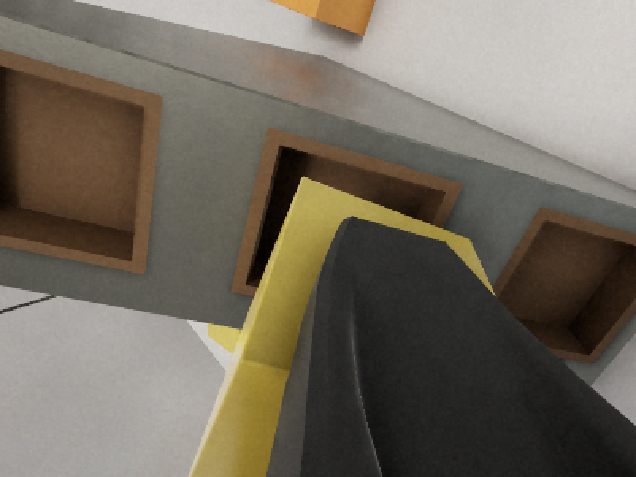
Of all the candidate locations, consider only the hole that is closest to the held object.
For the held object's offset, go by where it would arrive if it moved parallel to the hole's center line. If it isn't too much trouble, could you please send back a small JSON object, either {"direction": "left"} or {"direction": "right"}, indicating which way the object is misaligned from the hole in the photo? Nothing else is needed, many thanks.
{"direction": "right"}

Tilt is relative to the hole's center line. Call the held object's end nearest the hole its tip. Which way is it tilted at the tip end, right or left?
right

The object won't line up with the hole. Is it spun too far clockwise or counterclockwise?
It's spun 5° too far clockwise.

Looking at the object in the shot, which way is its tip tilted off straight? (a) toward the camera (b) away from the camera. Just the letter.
a

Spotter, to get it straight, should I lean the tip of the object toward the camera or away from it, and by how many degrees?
Away from the camera, 4°

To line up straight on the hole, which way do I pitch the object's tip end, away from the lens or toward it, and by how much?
Away from the lens, 4°
